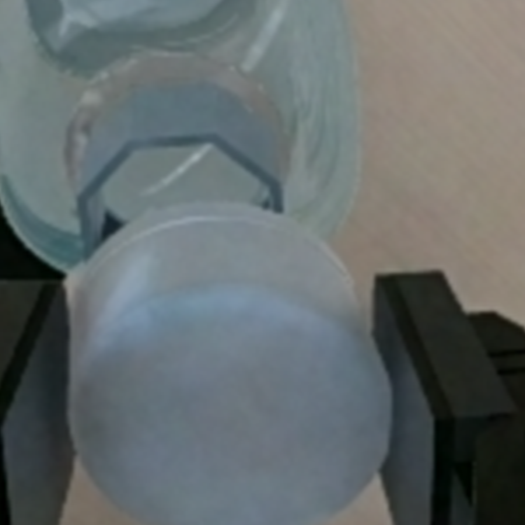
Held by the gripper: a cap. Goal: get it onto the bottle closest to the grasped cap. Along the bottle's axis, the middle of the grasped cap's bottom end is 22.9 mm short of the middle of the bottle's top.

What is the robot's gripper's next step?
Shift the cap 4 mm to the left. Then guide it straight on.
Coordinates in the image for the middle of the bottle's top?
[181, 228]
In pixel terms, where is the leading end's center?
[215, 329]
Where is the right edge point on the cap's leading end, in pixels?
[361, 330]
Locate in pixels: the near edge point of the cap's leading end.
[217, 198]
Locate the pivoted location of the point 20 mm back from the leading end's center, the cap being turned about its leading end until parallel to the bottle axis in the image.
[216, 439]
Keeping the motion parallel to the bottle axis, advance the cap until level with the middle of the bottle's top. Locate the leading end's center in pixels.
[214, 232]
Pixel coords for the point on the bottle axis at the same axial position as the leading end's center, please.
[177, 325]
